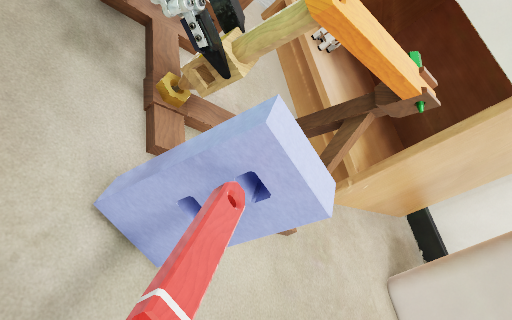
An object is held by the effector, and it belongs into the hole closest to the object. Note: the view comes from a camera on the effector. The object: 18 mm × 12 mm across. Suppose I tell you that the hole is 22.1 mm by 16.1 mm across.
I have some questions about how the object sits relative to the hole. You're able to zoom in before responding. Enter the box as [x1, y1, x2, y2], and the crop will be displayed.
[160, 140, 340, 320]
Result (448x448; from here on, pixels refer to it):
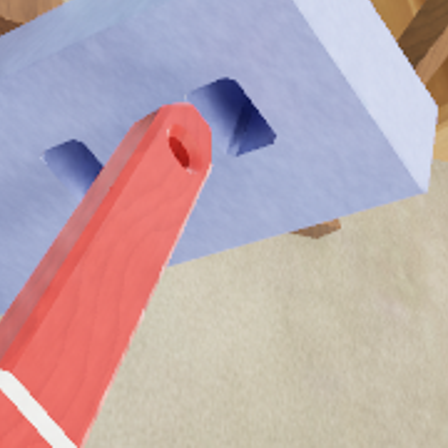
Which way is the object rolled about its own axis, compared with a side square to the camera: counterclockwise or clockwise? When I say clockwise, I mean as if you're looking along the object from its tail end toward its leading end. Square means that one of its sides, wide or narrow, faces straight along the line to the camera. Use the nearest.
Clockwise
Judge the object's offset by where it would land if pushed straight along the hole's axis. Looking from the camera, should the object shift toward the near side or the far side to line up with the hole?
Far side
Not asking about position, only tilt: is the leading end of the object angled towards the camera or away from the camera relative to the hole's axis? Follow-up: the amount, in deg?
13 degrees away
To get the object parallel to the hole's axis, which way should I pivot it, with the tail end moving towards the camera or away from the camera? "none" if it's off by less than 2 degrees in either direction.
Away
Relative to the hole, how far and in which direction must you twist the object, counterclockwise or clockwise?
Twist it 5° clockwise.
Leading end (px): [183, 125]
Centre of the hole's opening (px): [230, 118]
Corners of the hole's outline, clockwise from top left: [179, 95], [231, 74], [281, 141], [228, 159]
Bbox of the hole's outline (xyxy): [179, 74, 281, 159]
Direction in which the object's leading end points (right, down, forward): [0.20, -0.37, 0.91]
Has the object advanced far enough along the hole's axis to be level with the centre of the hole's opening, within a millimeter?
No
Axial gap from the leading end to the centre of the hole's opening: 12.3 mm
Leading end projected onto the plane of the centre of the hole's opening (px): [198, 93]
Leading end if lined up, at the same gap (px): [217, 151]
